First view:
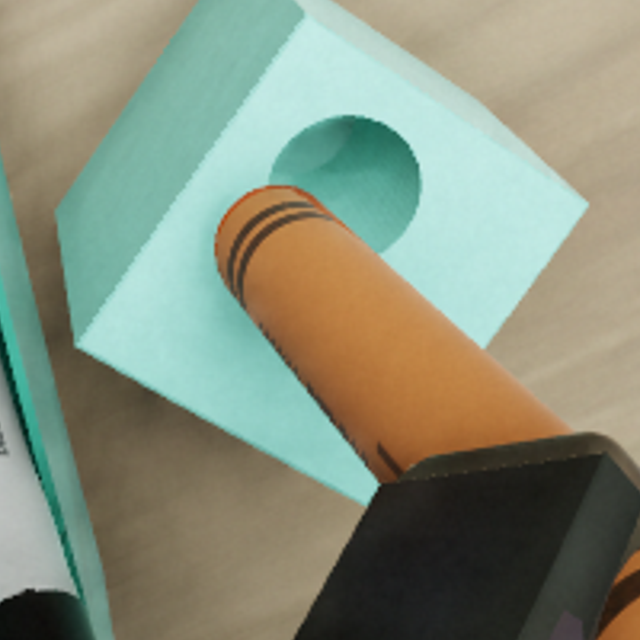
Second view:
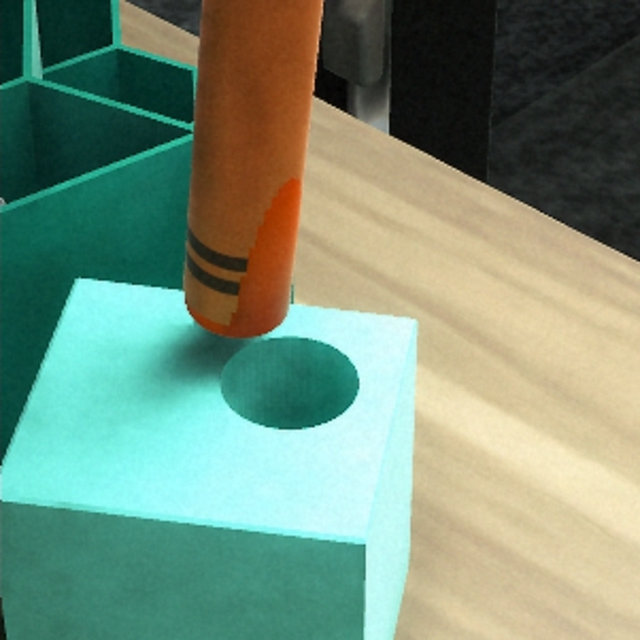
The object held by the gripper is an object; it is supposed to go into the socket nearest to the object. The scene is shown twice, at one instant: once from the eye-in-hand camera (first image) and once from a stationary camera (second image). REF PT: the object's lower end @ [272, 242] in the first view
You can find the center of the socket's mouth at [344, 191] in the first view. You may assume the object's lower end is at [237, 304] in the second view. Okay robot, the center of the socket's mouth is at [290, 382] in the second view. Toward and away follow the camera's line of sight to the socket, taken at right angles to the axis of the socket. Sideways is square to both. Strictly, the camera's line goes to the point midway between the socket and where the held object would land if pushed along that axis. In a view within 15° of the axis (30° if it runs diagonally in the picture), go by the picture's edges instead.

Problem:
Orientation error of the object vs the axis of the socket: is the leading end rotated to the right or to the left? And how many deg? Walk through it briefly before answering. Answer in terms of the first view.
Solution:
Leading end at [272, 242]
50 mm back along its center line: [418, 399]
If it were straight, that would be at [368, 432]
The difference has a component of 60.3 px to the right
At about 11.19 px/mm, that's 60.3 / 11.19 = 5.4 mm
Its tail end leans asin(5.4 / 50) = 6° that way, so its leading end points to the left
Answer: 6° left

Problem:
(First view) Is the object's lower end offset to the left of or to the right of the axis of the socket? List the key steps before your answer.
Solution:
Leading end at [272, 242], socket at [344, 191]
Gap along the axis ≈ 7.6 mm
Pushed straight in, it lands at [262, 221]
Its miss has a component of 86.4 px to the left
Scale that way ≈ 8.28 px/mm
Offset = 86.4 / 8.28 = 10.4 mm
Answer: Left
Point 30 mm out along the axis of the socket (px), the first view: [404, 280]
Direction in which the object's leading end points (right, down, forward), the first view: [-0.32, -0.22, 0.92]
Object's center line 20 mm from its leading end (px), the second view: [246, 196]
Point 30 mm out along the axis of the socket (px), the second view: [287, 212]
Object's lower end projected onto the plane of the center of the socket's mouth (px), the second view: [238, 344]

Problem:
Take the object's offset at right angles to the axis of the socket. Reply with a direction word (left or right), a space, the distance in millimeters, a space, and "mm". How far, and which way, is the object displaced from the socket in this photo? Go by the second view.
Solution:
left 7.0 mm

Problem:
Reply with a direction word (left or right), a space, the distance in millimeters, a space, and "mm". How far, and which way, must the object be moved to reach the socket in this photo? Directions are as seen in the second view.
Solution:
right 7.0 mm
